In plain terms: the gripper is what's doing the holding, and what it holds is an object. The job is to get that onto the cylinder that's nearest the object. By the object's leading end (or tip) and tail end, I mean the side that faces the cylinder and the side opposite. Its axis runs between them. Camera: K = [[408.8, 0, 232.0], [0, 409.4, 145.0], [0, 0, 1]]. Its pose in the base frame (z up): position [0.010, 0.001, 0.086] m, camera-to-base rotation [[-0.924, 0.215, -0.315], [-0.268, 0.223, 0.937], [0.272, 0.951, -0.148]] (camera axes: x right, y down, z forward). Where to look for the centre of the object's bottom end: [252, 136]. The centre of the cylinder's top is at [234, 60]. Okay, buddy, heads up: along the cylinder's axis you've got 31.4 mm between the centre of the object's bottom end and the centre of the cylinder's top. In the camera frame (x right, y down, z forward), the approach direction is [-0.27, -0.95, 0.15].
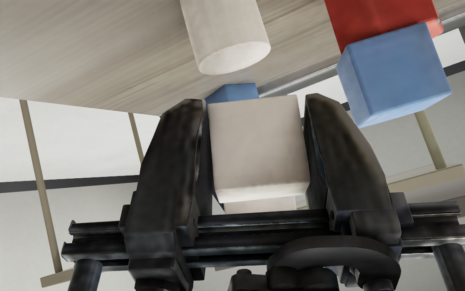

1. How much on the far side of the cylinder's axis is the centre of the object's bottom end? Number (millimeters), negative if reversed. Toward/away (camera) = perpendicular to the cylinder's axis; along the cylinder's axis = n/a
+0.3

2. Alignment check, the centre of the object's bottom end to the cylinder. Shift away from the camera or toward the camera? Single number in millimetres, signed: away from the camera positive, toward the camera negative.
-0.3

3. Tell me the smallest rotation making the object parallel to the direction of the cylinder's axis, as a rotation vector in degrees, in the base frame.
[-10, -13, 0]

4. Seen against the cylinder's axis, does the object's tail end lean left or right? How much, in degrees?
Left, 9 deg

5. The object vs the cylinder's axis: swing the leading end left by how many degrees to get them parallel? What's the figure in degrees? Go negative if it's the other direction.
+9

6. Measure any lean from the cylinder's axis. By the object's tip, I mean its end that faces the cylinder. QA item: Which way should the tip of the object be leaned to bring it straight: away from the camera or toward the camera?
The tip should be leaned 14° toward the camera.

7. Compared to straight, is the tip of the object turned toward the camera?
No

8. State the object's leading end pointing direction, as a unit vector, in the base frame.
[-0.23, 0.16, -0.96]

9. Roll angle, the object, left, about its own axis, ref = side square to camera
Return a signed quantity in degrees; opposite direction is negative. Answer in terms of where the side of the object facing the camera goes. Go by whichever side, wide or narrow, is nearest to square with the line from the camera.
-2

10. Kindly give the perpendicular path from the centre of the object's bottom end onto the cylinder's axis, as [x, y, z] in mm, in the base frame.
[-1.5, -1.0, 0.0]

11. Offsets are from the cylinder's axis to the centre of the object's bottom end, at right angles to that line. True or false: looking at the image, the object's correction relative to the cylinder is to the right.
True

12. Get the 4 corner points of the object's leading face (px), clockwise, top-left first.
[207, 103], [297, 93], [284, 158], [221, 165]

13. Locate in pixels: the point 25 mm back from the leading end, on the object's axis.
[260, 198]

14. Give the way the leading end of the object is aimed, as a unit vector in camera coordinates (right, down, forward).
[-0.09, -0.92, 0.37]

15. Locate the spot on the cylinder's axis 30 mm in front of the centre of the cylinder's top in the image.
[256, 131]

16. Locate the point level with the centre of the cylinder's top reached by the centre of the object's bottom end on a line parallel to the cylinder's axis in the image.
[230, 61]

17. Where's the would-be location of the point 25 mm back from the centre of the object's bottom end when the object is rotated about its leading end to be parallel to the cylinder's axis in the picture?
[271, 198]

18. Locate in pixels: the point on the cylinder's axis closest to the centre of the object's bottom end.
[257, 134]
